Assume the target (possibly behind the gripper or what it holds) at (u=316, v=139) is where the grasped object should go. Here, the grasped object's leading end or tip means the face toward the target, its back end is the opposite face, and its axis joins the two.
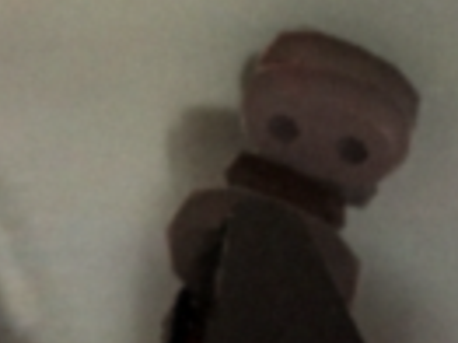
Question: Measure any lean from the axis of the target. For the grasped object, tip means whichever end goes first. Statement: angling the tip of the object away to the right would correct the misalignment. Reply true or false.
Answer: true
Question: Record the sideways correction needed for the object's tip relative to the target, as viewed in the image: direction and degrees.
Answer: Right, 3°
